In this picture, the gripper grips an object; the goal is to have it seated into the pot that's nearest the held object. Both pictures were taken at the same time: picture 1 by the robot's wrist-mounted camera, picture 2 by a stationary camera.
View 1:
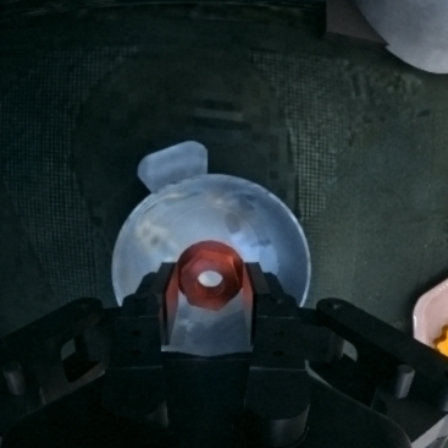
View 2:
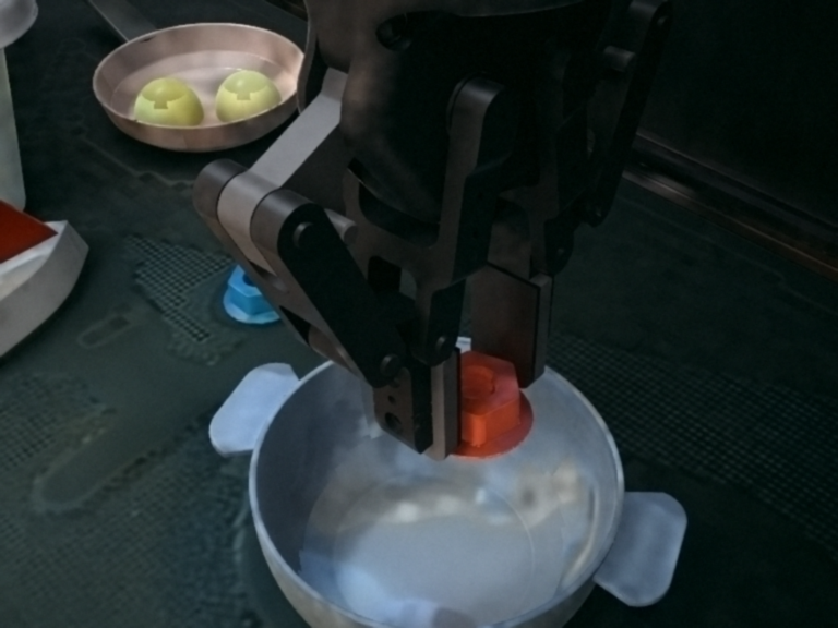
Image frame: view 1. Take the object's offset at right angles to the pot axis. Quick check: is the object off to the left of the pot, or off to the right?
It's off to the left.

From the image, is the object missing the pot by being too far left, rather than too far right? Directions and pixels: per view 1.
Yes

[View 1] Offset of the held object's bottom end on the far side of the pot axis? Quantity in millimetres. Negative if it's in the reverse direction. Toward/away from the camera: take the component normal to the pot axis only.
-11.9

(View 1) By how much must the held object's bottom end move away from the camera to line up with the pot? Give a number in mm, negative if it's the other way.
11.9

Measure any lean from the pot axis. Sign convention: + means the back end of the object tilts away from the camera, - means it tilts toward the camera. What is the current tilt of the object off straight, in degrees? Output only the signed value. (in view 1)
+3.9

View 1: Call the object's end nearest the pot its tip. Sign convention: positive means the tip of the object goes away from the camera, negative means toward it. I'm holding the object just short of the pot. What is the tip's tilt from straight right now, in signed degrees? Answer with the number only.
-3.9

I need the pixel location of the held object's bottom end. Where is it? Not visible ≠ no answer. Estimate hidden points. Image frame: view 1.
[210, 274]

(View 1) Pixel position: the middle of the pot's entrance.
[211, 277]

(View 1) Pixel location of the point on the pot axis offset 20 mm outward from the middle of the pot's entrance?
[212, 289]

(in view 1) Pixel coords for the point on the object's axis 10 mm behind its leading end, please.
[209, 282]

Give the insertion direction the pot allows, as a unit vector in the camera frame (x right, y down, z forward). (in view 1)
[0.01, -0.11, 0.99]

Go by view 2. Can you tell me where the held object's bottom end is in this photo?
[473, 415]

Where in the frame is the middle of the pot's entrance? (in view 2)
[436, 464]

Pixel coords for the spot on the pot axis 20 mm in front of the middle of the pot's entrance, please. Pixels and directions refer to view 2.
[438, 421]

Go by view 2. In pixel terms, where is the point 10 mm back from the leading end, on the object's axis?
[474, 390]

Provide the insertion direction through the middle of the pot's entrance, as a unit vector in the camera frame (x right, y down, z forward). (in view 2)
[-0.01, 0.73, 0.68]

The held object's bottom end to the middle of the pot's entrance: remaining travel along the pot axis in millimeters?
31.0 mm

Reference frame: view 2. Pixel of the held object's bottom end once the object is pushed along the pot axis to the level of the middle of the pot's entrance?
[468, 482]

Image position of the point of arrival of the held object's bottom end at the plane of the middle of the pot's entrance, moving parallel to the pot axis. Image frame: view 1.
[209, 257]

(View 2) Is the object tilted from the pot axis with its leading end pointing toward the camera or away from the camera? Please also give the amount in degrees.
toward, 3.5°
